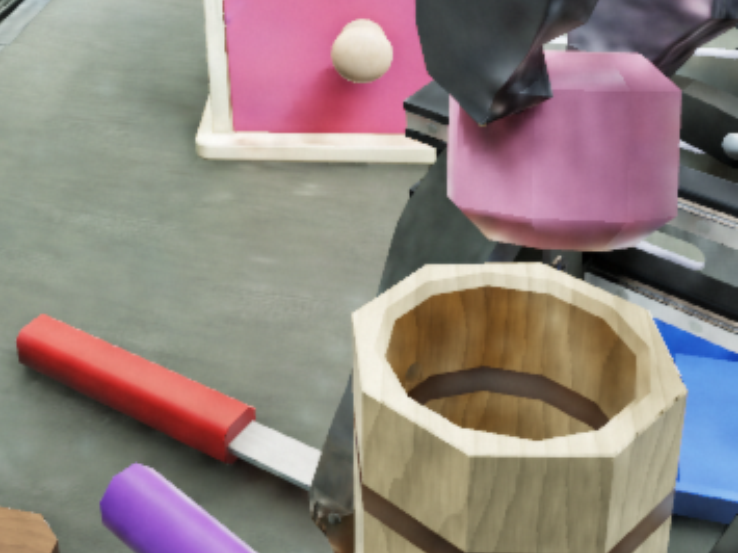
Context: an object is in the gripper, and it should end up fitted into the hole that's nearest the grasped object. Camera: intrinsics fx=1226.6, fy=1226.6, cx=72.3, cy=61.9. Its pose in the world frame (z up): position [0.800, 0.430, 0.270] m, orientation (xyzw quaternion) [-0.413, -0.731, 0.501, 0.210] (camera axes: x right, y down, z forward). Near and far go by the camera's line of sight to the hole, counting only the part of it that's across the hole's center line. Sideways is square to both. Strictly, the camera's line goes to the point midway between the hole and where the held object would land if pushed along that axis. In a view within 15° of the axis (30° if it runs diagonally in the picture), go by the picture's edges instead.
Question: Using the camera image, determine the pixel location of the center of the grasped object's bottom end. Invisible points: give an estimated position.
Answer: (555, 238)
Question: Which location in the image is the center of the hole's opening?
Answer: (510, 350)
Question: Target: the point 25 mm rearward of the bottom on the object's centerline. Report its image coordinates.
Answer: (561, 51)
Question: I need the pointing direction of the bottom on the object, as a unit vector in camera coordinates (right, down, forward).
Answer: [-0.02, 1.00, 0.03]
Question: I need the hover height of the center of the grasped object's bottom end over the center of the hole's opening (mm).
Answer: 18 mm
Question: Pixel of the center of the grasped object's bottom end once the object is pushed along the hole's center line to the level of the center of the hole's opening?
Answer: (548, 349)
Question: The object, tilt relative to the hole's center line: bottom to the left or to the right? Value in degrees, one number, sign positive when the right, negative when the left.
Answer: 1
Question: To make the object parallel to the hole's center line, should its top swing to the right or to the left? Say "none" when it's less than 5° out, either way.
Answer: none
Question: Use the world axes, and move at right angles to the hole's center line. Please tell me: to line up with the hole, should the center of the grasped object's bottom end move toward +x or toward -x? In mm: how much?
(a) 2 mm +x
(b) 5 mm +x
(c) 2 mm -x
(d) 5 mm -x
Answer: a
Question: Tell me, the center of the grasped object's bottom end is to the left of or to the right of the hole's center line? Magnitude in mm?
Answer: Right, 5 mm
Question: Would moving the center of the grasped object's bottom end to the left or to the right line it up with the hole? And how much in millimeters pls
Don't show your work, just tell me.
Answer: Left, 5 mm
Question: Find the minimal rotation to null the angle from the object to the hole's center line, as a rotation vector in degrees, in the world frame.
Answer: [-7, 23, 0]
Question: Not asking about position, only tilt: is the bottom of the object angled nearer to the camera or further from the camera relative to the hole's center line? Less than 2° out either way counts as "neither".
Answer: Nearer
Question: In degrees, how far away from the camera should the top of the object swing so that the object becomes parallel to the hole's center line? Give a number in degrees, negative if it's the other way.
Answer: -24
